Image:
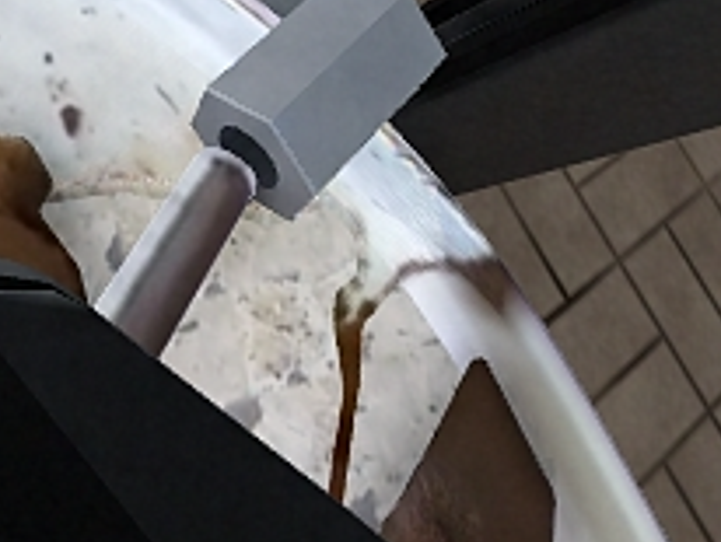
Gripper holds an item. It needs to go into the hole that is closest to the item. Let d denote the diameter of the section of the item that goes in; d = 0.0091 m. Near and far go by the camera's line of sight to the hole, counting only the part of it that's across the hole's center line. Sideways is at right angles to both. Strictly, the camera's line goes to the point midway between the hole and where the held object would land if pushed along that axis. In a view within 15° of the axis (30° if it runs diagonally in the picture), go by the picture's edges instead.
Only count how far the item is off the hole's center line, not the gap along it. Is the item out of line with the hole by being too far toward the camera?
No

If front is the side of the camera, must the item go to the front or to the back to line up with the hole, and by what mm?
To the front, 2.7 mm.

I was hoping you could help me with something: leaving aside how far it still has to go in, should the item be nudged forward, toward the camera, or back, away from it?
forward

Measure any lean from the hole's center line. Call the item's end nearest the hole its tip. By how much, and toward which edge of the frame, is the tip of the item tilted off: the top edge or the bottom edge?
13° toward the top edge

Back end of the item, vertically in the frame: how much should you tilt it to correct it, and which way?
13°, up
